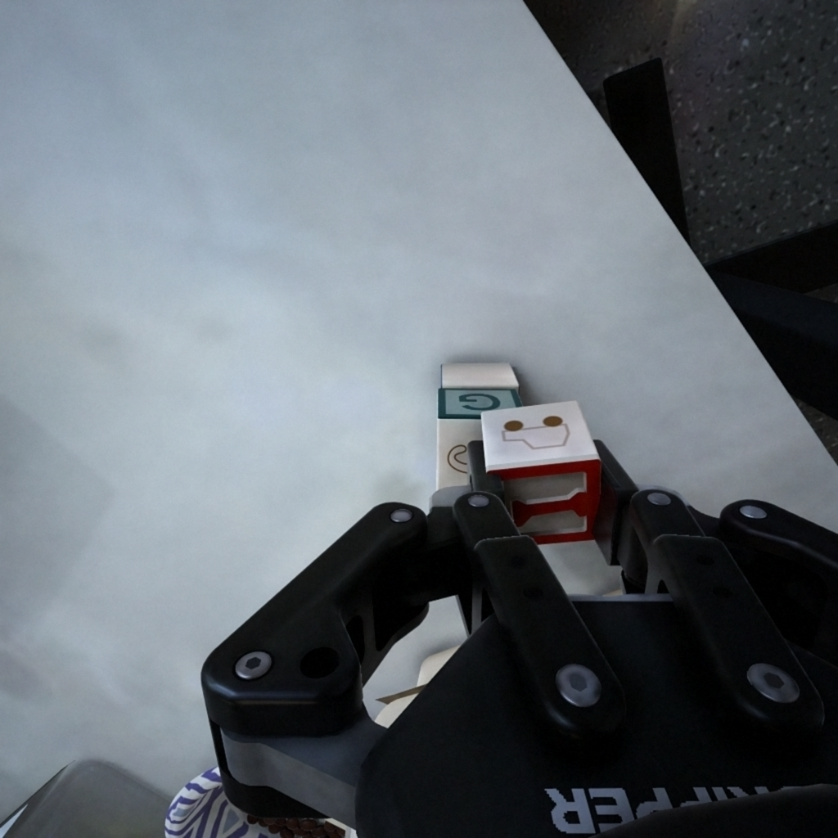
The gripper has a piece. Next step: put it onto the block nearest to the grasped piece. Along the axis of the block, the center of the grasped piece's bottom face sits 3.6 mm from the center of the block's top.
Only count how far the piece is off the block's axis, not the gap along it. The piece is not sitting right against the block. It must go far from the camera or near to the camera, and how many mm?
Far from the camera, by 3.0 mm.

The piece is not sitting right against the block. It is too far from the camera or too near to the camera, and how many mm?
Too near to the camera, by 3.0 mm.

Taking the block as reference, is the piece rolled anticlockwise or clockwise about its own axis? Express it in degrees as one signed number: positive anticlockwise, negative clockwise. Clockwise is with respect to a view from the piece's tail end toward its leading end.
9

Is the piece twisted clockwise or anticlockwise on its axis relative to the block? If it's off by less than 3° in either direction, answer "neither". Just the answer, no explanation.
anticlockwise

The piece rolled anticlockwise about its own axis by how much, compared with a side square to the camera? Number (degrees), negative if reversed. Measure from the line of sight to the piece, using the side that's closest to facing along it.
-6

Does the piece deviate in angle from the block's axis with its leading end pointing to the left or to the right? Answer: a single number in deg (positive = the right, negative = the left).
4

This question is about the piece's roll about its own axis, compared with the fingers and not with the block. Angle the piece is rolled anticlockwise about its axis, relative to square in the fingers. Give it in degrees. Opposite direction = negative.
9

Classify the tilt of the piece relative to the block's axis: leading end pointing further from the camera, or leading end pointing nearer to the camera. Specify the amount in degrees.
10° nearer

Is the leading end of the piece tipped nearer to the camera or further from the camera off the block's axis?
nearer

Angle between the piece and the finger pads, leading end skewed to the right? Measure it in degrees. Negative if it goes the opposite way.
2

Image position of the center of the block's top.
(481, 458)

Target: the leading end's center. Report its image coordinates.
(531, 443)

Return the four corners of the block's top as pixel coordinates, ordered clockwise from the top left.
(436, 417), (529, 418), (522, 498), (435, 496)

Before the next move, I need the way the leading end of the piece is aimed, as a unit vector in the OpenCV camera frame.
[0.05, -0.55, 0.83]

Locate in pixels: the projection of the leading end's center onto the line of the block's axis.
(481, 463)

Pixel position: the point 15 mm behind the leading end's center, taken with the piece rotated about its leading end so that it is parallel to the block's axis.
(539, 464)

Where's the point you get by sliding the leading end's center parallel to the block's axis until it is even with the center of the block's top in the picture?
(529, 438)

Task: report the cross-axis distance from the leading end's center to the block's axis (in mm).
17.6
